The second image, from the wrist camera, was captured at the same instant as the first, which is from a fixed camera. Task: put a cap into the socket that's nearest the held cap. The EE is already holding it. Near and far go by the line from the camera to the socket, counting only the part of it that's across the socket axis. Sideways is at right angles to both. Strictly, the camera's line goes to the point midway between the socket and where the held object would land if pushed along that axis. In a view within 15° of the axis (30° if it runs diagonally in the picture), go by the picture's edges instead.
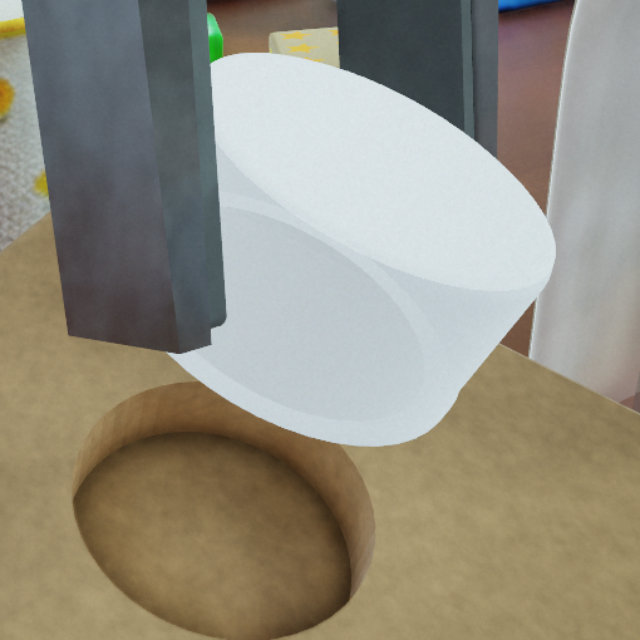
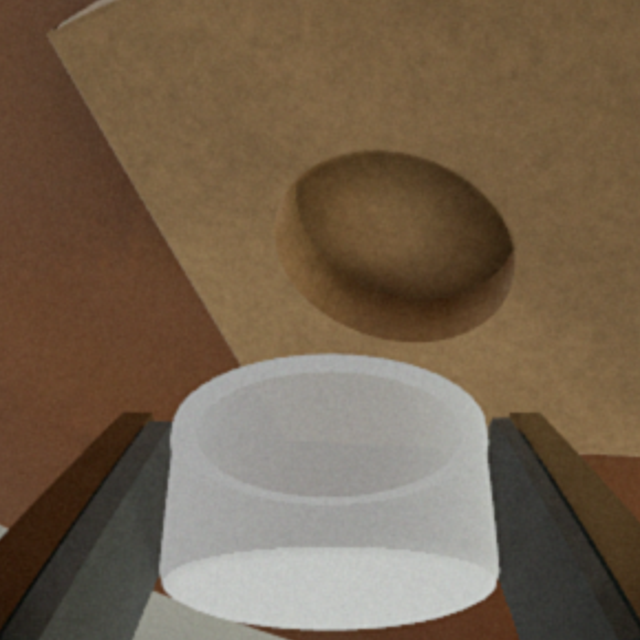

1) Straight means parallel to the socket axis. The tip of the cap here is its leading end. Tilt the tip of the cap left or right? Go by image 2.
Right
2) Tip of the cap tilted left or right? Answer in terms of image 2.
Left
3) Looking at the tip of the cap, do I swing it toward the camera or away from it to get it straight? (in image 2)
Away
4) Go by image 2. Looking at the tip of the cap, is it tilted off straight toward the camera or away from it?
Toward
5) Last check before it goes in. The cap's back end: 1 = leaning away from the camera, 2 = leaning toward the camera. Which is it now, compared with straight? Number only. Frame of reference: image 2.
1
